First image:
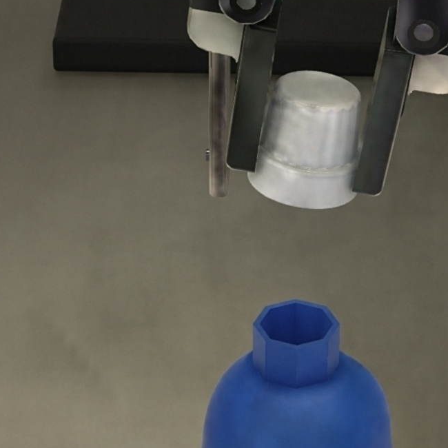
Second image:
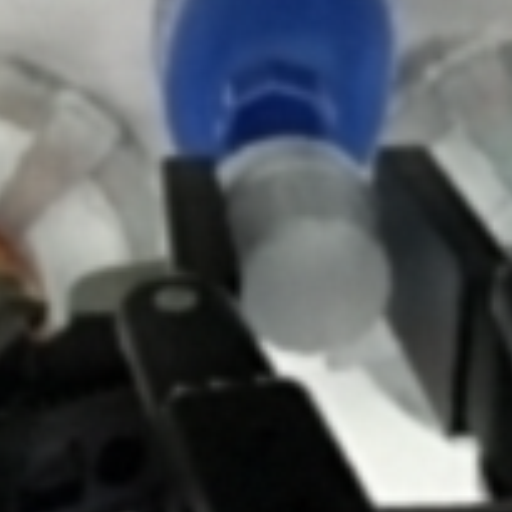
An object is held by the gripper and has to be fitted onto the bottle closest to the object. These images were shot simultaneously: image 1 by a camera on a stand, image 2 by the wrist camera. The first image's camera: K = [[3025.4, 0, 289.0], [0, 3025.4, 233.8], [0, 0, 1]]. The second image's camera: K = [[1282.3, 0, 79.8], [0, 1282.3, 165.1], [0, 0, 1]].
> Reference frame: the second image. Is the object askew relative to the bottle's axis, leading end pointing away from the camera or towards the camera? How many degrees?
5° away
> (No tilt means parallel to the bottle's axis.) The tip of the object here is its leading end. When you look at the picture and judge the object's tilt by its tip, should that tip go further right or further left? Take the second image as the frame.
The tip should go further right.
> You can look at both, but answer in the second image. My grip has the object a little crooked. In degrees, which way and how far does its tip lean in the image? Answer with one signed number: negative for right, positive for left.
9°
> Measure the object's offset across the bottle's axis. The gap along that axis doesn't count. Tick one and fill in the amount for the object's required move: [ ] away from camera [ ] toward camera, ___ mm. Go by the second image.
Away from camera, 3 mm
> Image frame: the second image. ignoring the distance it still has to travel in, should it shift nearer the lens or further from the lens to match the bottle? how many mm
further from the lens, 3 mm
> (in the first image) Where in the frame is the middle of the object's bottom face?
[302, 183]
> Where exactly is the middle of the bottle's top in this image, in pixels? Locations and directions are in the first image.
[295, 323]
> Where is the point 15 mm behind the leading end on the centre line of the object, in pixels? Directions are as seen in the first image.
[313, 123]
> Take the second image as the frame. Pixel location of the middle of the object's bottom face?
[285, 219]
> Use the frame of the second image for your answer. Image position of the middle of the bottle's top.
[276, 136]
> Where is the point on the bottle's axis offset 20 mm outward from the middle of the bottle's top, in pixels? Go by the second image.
[276, 187]
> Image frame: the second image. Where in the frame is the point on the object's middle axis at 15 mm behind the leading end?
[303, 261]
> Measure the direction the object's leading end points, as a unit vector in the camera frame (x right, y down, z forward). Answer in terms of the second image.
[-0.01, -0.32, 0.95]
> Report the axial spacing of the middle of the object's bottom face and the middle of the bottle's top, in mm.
36
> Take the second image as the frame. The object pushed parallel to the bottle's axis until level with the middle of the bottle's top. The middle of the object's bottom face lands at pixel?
[283, 121]
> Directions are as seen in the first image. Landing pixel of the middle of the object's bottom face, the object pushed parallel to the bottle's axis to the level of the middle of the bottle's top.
[301, 316]
